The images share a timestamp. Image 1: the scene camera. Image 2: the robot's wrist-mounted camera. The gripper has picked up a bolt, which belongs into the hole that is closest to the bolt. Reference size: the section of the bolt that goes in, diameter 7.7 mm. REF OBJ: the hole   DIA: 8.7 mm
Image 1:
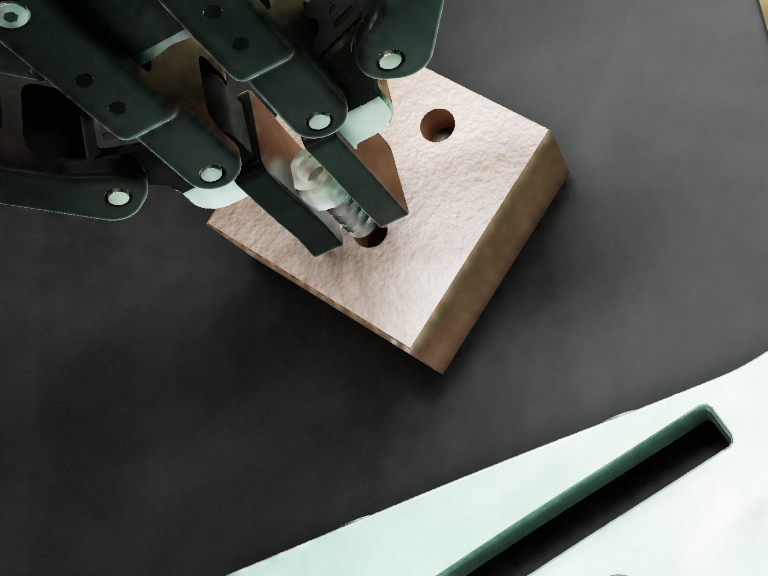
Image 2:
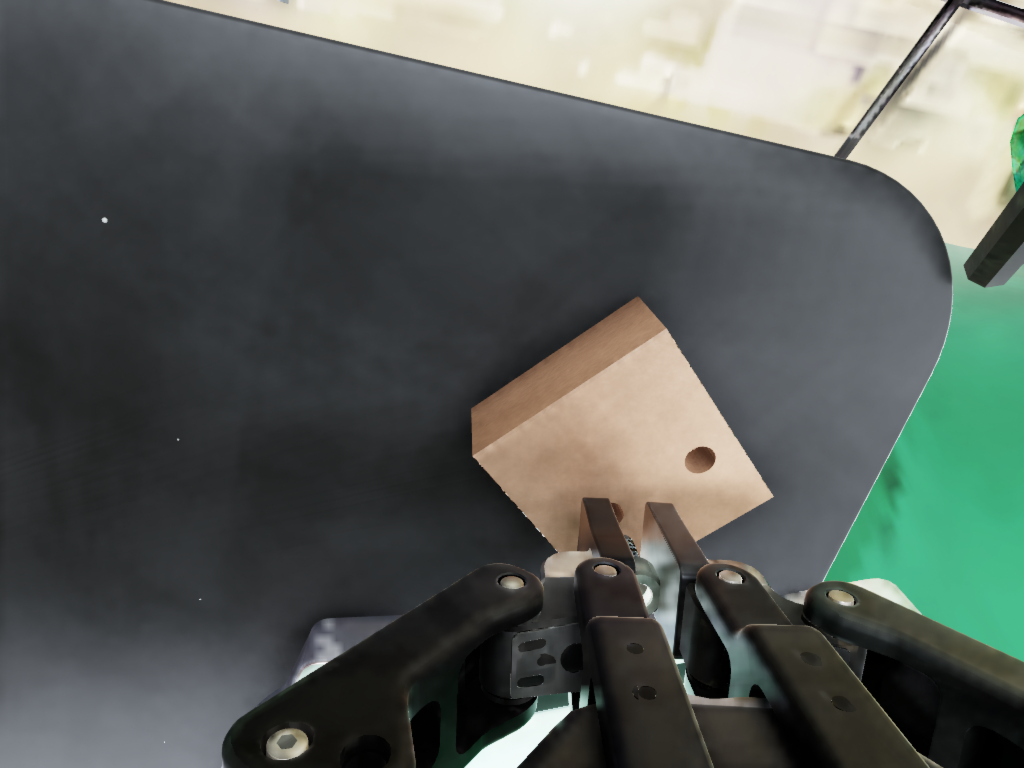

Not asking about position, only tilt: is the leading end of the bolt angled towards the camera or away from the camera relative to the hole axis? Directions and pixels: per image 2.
away
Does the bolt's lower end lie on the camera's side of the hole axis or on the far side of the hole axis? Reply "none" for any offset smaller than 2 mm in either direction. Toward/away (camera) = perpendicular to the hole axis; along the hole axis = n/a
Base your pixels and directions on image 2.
far side
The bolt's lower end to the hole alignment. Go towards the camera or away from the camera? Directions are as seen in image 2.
towards
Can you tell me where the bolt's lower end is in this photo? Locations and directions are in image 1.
(362, 222)
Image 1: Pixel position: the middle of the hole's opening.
(370, 230)
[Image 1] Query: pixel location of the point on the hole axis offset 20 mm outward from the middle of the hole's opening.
(342, 202)
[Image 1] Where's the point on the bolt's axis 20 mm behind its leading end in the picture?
(321, 179)
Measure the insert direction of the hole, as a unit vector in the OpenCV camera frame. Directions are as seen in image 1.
[0.30, 0.26, 0.92]
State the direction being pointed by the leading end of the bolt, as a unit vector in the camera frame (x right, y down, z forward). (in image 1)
[0.43, 0.42, 0.80]
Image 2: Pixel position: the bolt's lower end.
(620, 547)
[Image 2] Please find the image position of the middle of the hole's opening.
(608, 515)
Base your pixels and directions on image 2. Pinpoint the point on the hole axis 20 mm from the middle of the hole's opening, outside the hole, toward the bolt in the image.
(625, 562)
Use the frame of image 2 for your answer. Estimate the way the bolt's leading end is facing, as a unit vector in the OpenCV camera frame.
[0.00, -0.20, 0.98]
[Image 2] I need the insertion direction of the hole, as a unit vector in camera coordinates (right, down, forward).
[-0.07, -0.42, 0.91]
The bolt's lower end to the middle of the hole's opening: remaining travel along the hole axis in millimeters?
11.1 mm
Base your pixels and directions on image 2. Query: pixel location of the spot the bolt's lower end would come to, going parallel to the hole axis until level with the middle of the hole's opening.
(611, 521)
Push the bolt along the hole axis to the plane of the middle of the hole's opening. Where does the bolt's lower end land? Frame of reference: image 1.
(376, 237)
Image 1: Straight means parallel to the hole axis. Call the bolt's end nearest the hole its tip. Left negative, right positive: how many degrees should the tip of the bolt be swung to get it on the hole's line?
-8°
